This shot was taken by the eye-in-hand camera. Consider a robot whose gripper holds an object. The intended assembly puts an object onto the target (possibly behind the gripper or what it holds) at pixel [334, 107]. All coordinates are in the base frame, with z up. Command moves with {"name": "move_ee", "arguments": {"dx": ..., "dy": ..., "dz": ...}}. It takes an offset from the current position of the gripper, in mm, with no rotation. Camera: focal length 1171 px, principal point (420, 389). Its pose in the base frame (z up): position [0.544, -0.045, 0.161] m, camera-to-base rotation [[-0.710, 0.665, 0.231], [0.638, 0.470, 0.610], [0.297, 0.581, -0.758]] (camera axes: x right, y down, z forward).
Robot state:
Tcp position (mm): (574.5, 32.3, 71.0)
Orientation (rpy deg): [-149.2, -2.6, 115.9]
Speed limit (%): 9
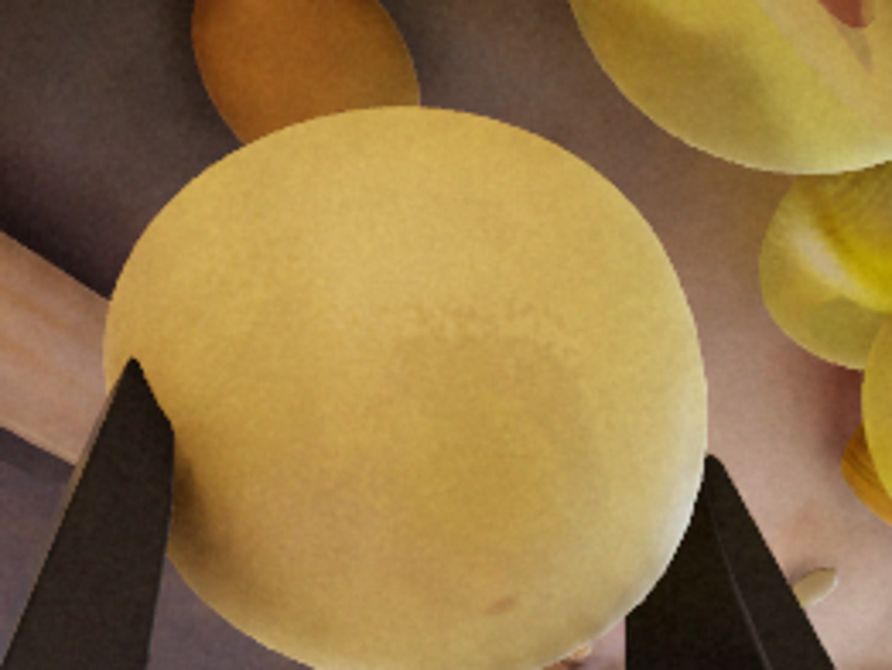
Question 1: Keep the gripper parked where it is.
{"name": "move_ee", "arguments": {"dx": 0.0, "dy": 0.0, "dz": 0.0}}
